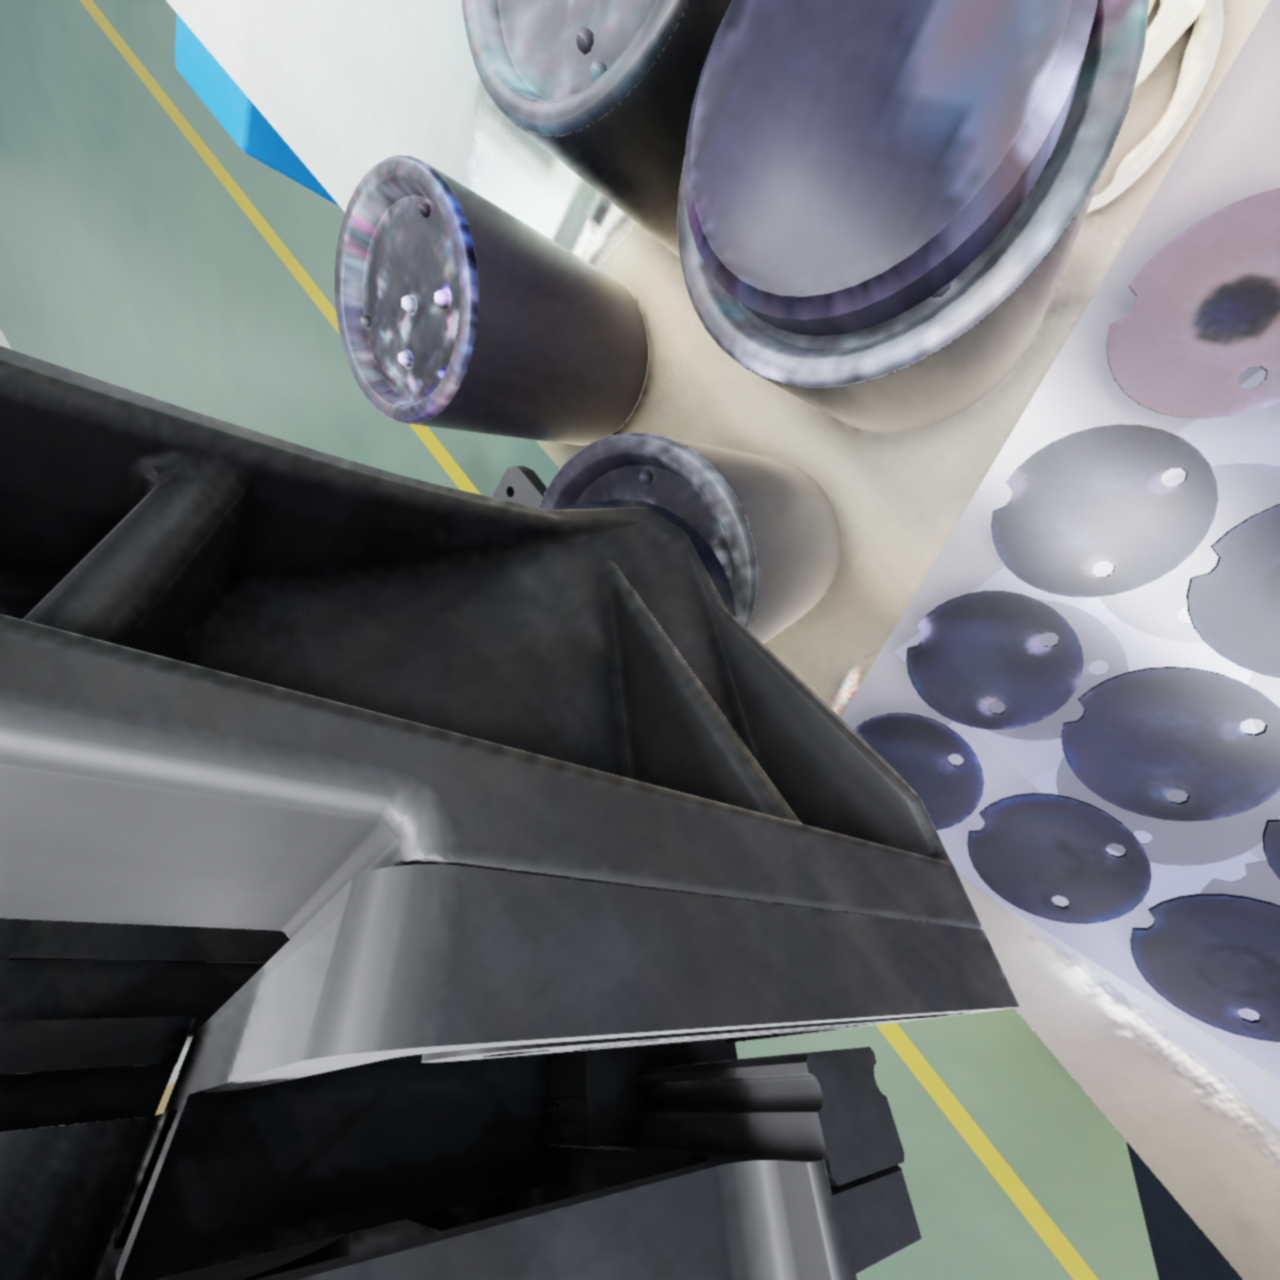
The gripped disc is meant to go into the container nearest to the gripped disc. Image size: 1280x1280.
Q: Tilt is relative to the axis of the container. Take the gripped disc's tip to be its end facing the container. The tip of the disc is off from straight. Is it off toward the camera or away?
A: away
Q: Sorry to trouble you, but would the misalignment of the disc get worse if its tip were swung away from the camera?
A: Yes
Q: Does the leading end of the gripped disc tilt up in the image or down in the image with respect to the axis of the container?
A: Up
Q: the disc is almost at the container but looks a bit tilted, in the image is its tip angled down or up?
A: its tip is angled up.
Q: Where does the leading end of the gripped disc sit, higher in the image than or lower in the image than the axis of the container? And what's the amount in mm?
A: 10.1 mm lower
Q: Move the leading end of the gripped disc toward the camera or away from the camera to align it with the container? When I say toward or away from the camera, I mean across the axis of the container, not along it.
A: Away
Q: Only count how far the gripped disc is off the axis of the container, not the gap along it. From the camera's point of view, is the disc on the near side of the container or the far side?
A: The near side.
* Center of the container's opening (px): (624,576)
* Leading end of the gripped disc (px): (628,615)
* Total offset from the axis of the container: 10.2 mm
